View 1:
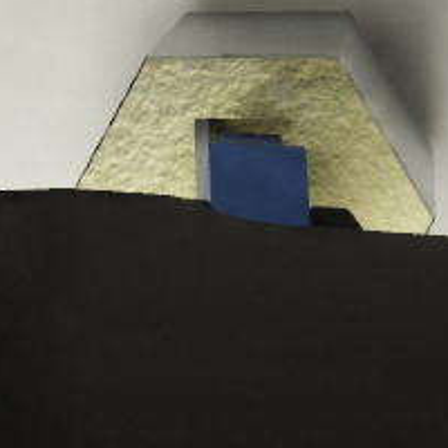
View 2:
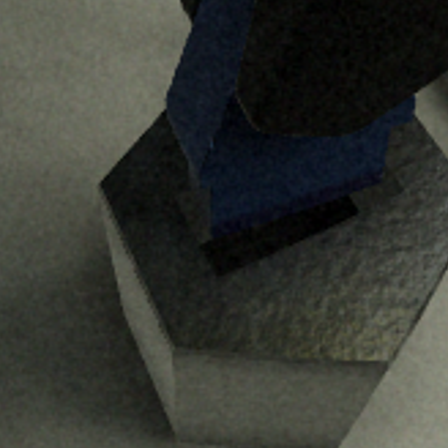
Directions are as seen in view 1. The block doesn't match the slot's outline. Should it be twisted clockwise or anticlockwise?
anticlockwise
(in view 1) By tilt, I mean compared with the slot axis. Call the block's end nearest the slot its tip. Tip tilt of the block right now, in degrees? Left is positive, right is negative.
+9°
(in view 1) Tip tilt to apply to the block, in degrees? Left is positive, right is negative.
-9°
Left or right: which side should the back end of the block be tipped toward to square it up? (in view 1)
Left
